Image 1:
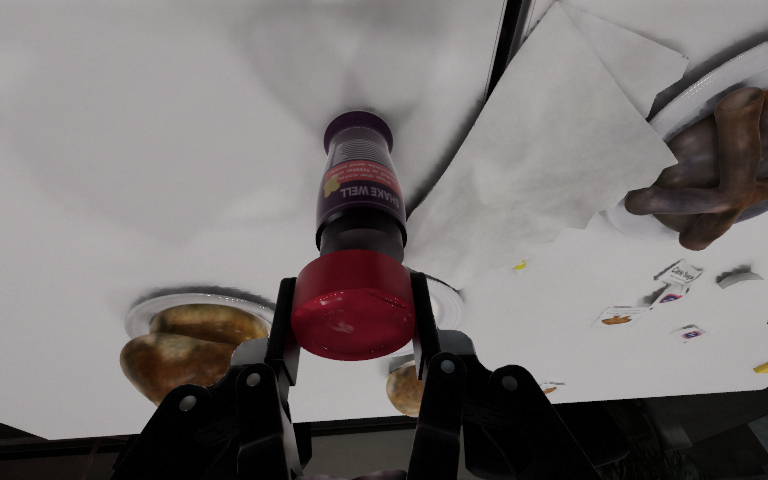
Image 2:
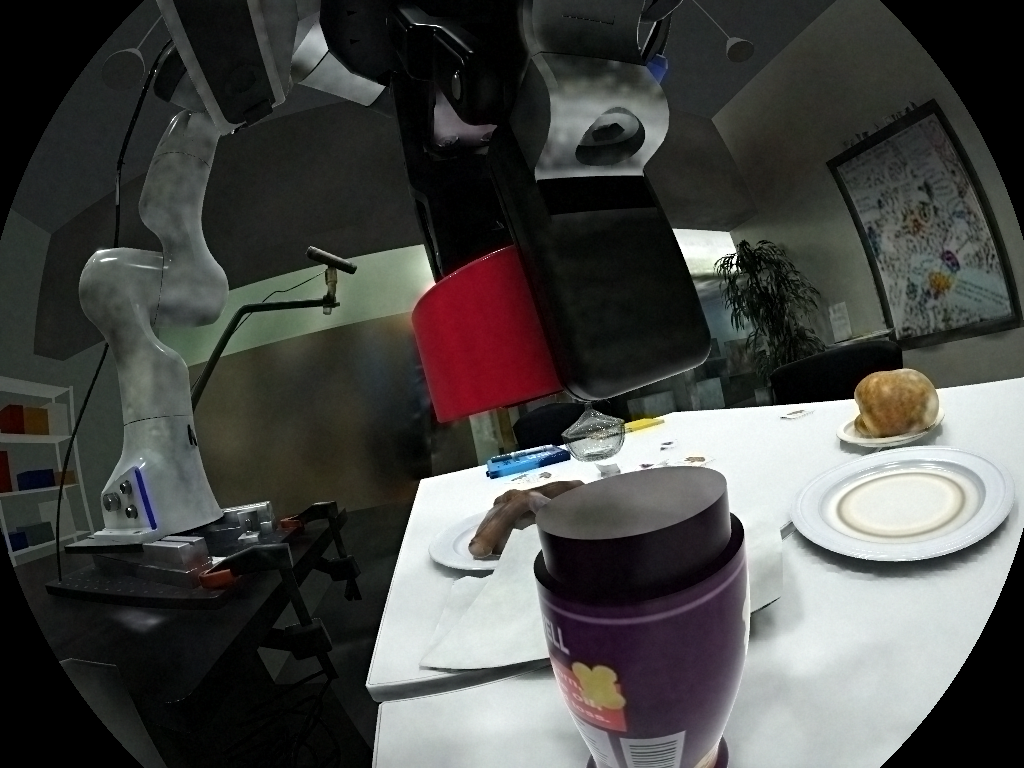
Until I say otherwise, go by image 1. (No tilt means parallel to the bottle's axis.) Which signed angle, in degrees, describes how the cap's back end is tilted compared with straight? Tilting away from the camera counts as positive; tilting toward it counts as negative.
-3°

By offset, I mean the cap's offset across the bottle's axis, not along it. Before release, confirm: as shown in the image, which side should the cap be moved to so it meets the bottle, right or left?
Right

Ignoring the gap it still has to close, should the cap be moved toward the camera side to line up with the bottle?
No

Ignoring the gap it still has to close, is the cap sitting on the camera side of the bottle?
Yes
